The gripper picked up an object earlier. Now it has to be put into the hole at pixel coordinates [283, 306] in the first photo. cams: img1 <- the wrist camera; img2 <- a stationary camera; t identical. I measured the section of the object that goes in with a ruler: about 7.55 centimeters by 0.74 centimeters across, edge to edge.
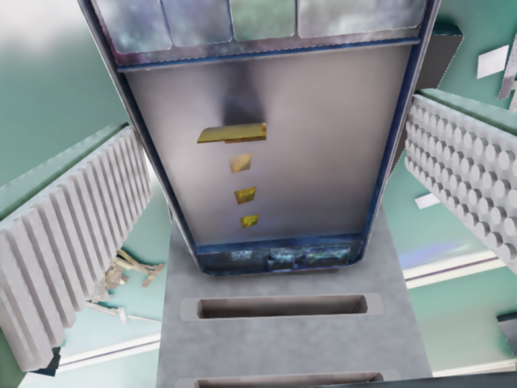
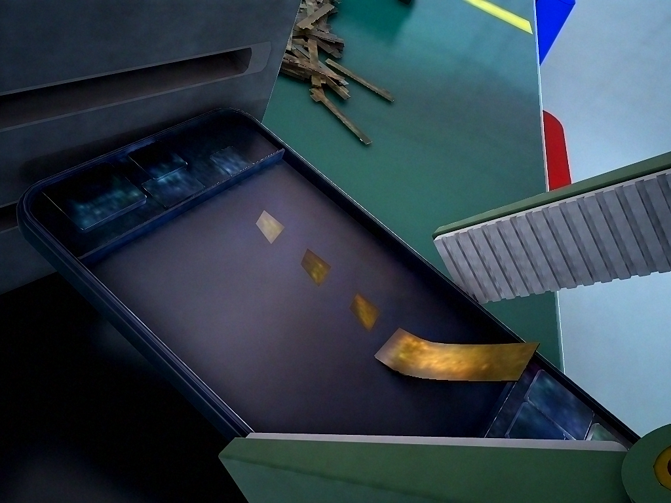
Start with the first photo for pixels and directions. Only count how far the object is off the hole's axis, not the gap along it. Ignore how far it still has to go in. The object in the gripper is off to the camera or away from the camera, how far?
Away from the camera, 17.3 mm.

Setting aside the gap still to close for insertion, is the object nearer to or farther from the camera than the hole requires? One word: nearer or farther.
farther

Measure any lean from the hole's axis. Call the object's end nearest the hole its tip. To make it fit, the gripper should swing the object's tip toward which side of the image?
Left

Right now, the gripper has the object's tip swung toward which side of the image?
Right

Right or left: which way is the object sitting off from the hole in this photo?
left

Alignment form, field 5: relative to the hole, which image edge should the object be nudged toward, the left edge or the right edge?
Right edge

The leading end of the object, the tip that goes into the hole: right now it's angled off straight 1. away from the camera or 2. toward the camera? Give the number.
1

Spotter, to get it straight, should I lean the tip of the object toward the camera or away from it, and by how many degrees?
Toward the camera, 2.0°

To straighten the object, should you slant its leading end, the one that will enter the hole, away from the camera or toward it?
toward
